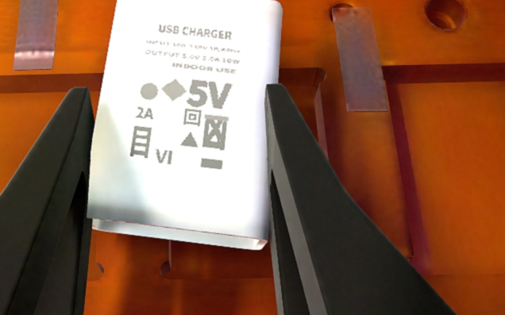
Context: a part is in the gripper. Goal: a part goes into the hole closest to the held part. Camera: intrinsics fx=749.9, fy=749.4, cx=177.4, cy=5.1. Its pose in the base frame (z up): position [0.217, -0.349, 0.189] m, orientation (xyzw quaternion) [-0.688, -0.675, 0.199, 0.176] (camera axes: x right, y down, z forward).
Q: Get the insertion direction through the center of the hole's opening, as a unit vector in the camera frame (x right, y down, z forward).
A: [0.04, 0.51, 0.86]
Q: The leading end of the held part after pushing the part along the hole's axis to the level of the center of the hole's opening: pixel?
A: [189, 142]
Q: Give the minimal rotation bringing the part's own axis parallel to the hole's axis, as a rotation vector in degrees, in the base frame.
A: [0, -9, 0]
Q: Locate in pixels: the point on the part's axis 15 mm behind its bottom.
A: [187, 112]
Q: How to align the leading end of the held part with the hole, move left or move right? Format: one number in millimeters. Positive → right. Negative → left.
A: +13.0
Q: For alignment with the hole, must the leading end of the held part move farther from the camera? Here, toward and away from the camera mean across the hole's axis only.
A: no
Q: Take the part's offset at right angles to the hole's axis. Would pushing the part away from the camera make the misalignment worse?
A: Yes
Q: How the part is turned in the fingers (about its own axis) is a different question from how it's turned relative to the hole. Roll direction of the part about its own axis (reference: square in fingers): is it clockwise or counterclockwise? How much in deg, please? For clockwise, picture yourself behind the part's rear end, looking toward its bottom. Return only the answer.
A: 7° clockwise
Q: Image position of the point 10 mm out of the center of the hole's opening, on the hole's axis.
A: [250, 150]
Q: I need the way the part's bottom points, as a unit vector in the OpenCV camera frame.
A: [0.03, 0.38, 0.93]
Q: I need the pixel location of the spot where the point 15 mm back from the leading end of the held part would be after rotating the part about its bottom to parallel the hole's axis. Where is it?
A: [187, 101]
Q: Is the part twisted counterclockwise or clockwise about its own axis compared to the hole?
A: clockwise
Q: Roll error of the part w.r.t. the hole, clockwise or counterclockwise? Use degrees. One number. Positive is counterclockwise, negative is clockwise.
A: -8
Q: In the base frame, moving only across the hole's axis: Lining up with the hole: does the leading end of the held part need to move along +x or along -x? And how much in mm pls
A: 5.7 mm +x
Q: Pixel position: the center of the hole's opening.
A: [248, 166]
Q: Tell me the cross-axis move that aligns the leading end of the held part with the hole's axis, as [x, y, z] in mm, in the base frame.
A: [5.7, 12.7, 0.0]
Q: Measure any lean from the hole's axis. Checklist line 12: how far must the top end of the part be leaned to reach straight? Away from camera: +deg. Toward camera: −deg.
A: 9°
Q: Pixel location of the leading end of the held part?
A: [188, 129]
